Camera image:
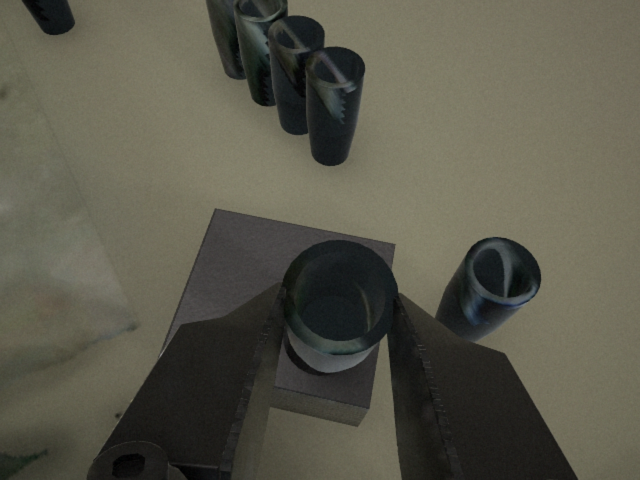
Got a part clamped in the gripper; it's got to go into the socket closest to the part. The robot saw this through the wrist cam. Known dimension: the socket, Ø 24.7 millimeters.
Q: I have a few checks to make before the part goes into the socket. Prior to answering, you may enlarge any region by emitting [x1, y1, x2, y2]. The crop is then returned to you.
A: [190, 220, 450, 480]
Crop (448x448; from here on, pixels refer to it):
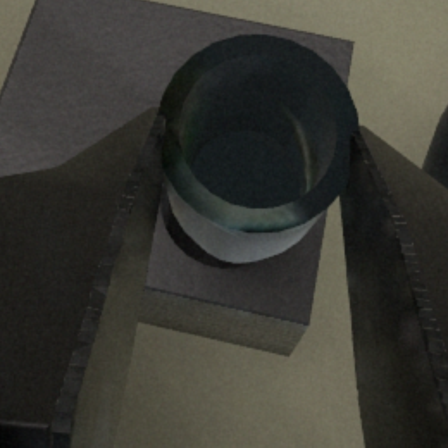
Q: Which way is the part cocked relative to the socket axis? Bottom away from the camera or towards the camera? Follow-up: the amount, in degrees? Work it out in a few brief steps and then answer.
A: Bottom at (238, 207)
50 mm back along its center line: (256, 133)
If it were straight, that would be at (254, 84)
The difference has a component of 47.3 px towards the camera
At about 7.66 px/mm, that's 47.3 / 7.66 = 6.2 mm
Its top leans asin(6.2 / 50) = 7° that way, so its bottom points away from the camera
Answer: 7° away
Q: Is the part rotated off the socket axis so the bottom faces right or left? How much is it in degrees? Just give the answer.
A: 1° left
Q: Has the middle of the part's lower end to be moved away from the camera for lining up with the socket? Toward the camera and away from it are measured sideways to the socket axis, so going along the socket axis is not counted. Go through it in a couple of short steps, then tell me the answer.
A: Bottom at (238, 207), socket at (227, 200)
Gap along the axis ≈ 8.0 mm
Pushed straight in, it lands at (237, 220)
Its miss has a component of 18.7 px towards the camera
Scale that way ≈ 5.33 px/mm
Offset = 18.7 / 5.33 = 3.5 mm
Answer: yes
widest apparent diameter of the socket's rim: 135 px
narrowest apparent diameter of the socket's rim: 131 px
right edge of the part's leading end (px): (293, 213)
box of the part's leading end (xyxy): [184, 153, 293, 263]
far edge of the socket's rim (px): (234, 137)
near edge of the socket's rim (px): (220, 268)
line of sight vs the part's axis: 10°
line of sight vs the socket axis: 18°
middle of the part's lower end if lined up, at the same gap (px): (229, 186)
